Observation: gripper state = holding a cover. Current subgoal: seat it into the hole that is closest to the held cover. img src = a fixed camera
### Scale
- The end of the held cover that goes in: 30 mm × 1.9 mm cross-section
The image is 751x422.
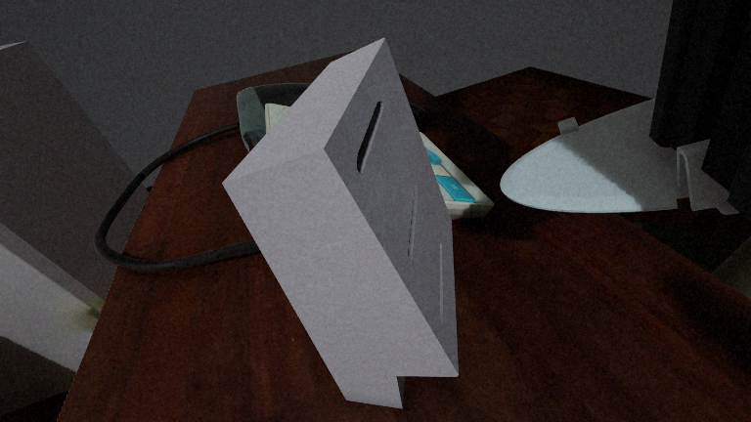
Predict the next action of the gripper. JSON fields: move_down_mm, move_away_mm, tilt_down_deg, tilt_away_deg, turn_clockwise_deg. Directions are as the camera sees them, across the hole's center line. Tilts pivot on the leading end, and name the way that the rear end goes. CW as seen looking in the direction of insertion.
{"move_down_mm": 3.8, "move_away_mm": -2.4, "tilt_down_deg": 2, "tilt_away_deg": 10, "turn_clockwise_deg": -6}

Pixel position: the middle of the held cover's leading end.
[500, 185]

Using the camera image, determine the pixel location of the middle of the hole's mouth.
[413, 218]

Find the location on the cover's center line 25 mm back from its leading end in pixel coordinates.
[629, 152]

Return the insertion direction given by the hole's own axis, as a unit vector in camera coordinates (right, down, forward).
[-0.90, 0.20, 0.38]

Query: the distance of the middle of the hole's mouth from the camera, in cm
8.0 cm

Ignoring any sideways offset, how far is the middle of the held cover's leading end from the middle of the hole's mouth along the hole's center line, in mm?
22.8 mm

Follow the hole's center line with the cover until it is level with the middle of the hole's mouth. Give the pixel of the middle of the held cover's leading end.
[412, 204]
